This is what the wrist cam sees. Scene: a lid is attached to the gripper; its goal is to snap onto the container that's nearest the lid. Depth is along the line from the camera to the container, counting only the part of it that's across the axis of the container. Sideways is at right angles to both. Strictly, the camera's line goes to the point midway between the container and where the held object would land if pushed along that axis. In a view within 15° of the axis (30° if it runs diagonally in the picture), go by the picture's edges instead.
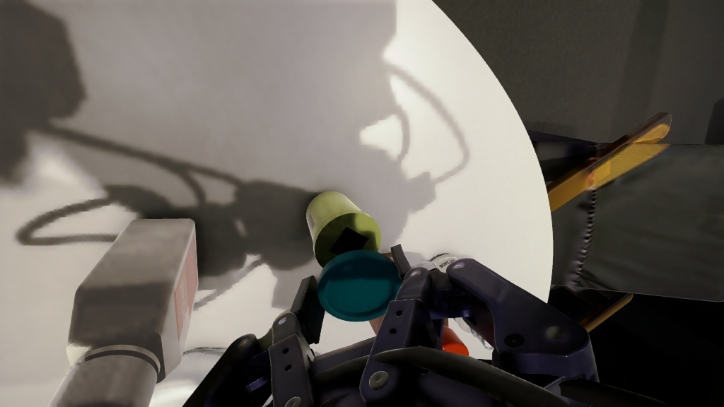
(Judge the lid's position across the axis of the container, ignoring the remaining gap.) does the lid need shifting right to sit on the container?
yes

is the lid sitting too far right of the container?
no

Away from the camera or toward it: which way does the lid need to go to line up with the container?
toward

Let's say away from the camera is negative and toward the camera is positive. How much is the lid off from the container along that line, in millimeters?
-14.5 mm

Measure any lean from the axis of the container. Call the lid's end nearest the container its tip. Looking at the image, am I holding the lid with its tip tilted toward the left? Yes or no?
No

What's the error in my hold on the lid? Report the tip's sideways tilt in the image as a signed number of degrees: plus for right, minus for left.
15.0°
